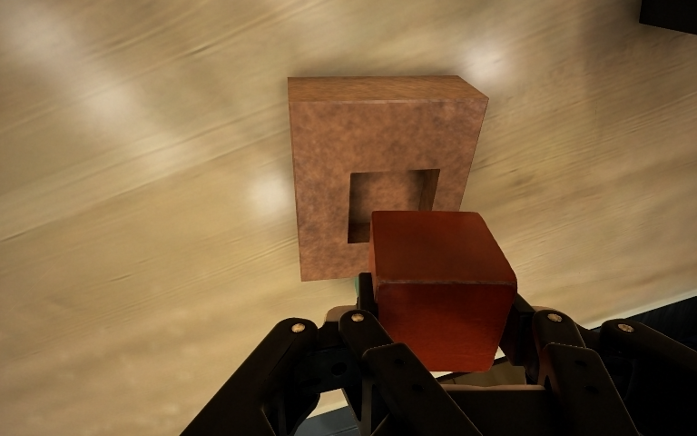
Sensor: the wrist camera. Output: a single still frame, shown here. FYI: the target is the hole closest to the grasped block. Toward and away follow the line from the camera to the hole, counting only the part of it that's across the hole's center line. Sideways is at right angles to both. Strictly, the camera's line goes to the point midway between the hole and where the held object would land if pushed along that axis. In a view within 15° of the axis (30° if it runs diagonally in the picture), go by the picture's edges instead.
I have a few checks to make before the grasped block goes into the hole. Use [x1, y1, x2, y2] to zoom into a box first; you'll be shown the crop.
[260, 110, 530, 380]
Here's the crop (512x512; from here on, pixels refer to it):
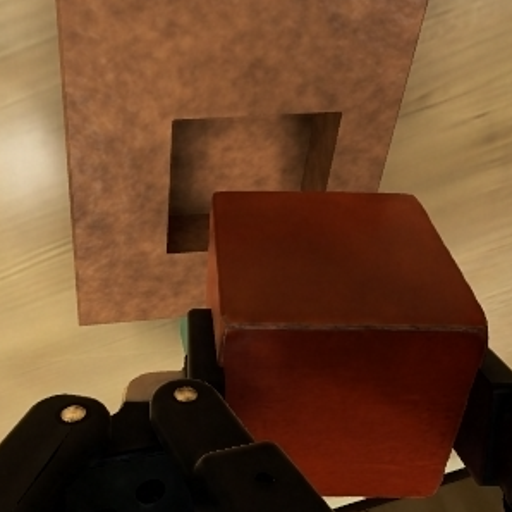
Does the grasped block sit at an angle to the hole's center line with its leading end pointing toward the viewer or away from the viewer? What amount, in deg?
away, 9°
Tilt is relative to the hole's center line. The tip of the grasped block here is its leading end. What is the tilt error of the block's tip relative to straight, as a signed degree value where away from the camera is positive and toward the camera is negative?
+9°
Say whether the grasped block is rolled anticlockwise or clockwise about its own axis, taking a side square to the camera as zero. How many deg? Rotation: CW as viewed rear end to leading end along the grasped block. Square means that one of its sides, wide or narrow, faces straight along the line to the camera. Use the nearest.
clockwise, 18°
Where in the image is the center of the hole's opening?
(249, 186)
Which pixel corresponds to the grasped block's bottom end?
(301, 271)
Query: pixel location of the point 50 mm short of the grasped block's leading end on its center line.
(340, 421)
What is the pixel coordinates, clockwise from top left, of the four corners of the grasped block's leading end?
(210, 188), (415, 191), (381, 342), (203, 340)
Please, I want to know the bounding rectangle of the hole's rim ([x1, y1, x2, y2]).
[166, 111, 342, 254]
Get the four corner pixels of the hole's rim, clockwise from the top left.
(171, 119), (342, 111), (315, 243), (166, 254)
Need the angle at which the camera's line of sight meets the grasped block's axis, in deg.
38°
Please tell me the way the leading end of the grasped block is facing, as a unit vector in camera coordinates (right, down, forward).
[0.01, -0.52, 0.85]
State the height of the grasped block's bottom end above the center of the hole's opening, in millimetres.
41.6 mm
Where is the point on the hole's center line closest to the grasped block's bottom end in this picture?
(287, 276)
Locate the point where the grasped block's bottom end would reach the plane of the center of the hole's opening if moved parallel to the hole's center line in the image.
(261, 182)
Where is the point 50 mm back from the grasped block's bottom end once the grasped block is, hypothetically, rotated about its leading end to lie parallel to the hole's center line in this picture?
(375, 434)
